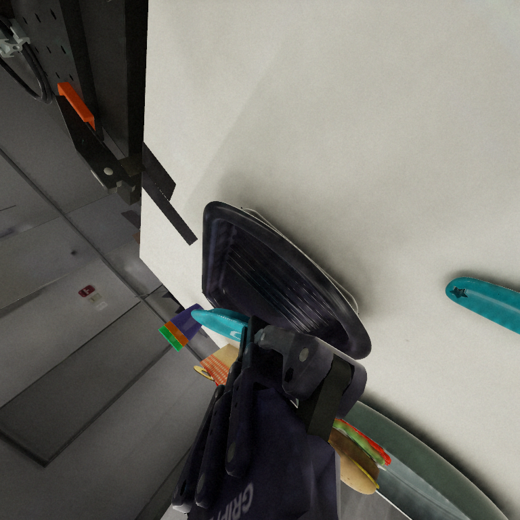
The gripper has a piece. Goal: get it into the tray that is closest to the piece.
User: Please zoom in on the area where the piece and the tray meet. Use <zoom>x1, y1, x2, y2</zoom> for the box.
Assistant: <zoom>190, 170, 490, 470</zoom>
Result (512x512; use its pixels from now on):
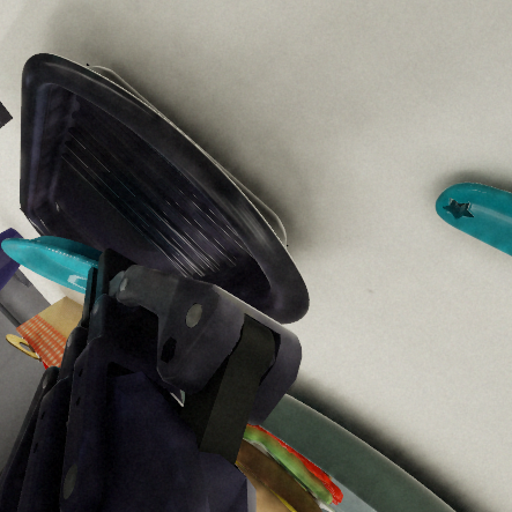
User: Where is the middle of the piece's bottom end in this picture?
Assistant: [84, 259]
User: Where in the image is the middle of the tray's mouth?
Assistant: [100, 241]
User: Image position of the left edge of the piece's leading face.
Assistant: [34, 238]
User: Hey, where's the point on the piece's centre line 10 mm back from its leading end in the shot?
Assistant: [78, 275]
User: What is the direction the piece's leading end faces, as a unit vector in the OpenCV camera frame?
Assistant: [0.32, -0.79, 0.52]
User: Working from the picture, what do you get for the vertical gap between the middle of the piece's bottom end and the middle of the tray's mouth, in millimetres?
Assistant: 15 mm
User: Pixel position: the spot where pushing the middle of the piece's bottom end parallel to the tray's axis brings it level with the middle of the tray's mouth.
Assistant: [100, 242]
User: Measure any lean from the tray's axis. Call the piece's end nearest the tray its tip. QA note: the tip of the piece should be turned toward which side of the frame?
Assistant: Right
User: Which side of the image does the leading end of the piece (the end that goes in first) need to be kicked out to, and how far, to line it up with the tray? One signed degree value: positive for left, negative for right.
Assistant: -22°
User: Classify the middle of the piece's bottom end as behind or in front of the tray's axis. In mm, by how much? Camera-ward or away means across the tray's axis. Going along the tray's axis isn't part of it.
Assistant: Hard to tell from this view: probably between 3 mm in front and 8 mm behind. A closer look or another angle would help.
